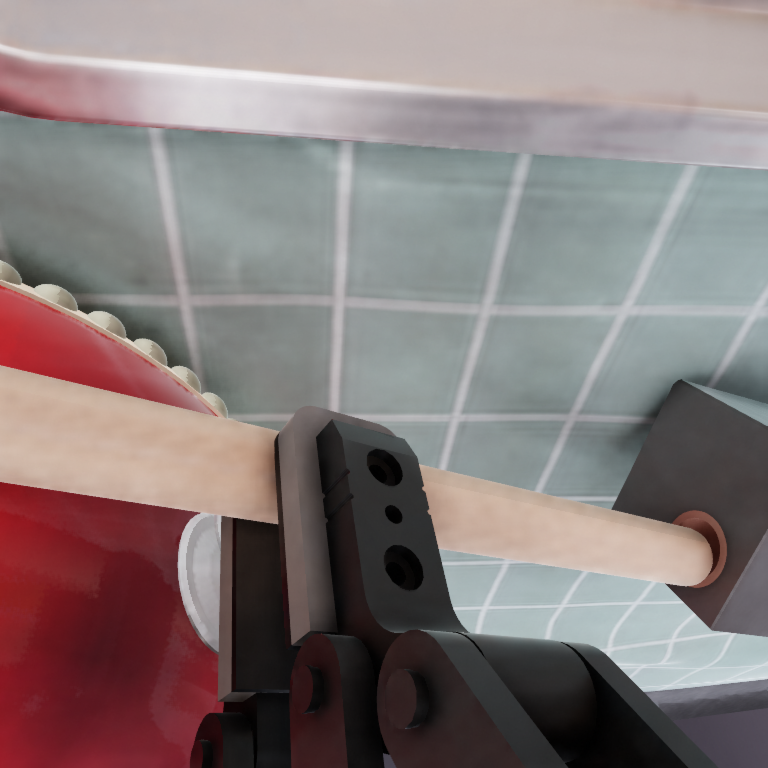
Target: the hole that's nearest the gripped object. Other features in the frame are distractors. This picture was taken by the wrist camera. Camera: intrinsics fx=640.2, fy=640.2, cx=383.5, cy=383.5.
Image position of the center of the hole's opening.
[694, 548]
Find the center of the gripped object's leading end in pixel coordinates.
[690, 557]
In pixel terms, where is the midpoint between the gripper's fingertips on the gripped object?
[312, 495]
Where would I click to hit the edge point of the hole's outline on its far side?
[670, 544]
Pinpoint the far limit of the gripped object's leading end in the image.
[666, 553]
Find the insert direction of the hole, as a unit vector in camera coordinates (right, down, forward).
[0.91, 0.22, 0.34]
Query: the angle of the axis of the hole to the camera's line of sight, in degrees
43
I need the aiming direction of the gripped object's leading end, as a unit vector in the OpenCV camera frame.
[0.82, 0.25, 0.52]
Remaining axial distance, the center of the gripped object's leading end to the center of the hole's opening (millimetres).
2 mm
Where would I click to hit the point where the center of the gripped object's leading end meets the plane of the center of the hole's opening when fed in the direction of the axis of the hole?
[695, 558]
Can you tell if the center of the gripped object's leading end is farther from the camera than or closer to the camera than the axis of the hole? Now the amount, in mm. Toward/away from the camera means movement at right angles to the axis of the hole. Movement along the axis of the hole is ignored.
1 mm closer
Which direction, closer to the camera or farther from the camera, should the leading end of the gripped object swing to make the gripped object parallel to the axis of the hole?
closer
